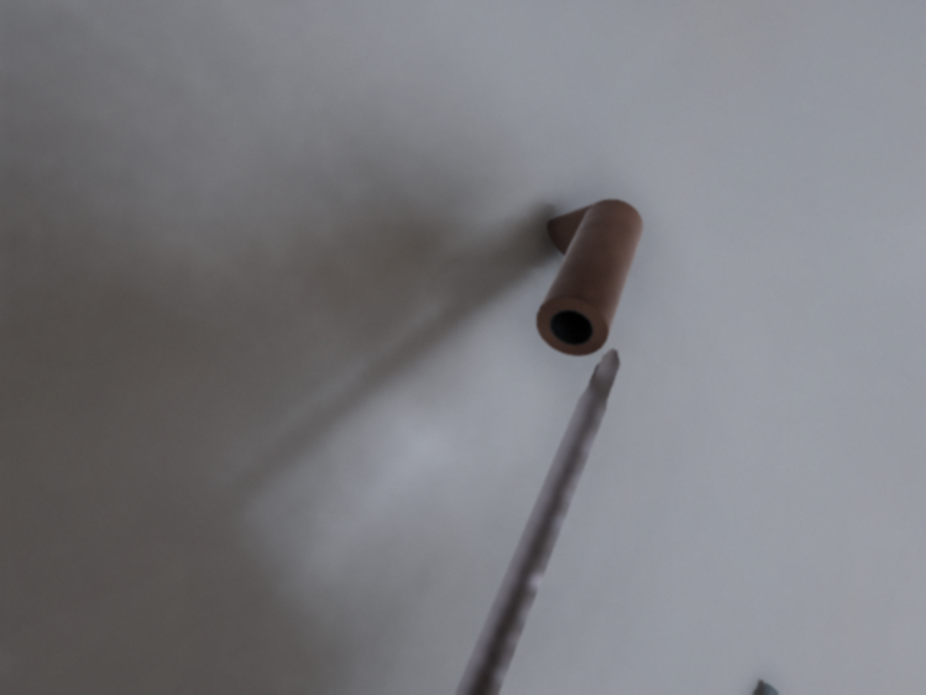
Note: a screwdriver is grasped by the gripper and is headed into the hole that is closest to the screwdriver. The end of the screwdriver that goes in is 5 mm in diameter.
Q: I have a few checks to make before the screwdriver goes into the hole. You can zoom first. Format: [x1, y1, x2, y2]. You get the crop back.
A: [530, 270, 720, 460]
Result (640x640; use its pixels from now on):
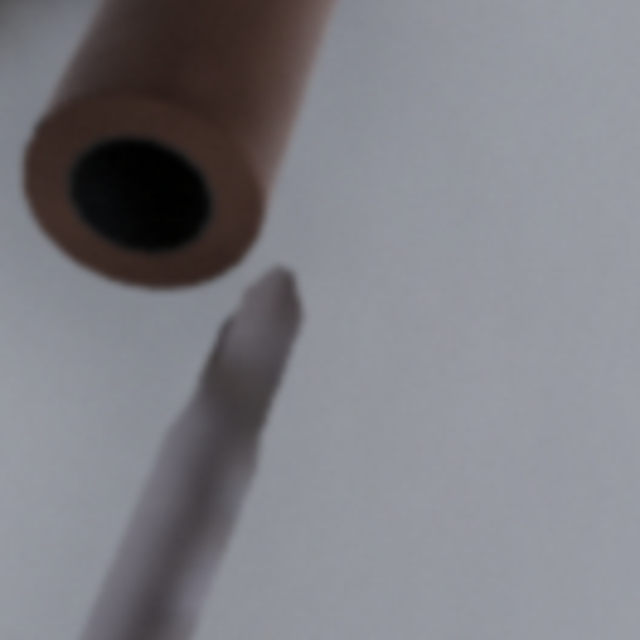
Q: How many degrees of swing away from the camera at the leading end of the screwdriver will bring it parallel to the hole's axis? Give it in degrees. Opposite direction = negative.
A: 5
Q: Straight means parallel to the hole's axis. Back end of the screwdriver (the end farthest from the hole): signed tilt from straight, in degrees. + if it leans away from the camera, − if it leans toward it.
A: 5°
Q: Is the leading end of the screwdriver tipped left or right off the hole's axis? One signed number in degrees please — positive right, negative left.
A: 3
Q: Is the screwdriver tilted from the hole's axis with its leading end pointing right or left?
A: Right
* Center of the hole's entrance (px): [139, 196]
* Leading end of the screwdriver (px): [282, 271]
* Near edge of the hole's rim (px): [156, 143]
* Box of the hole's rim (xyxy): [72, 140, 208, 249]
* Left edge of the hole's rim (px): [72, 173]
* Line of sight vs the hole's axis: 41°
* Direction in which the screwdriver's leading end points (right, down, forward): [0.42, -0.67, 0.61]
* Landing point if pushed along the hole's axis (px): [289, 248]
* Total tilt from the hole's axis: 6°
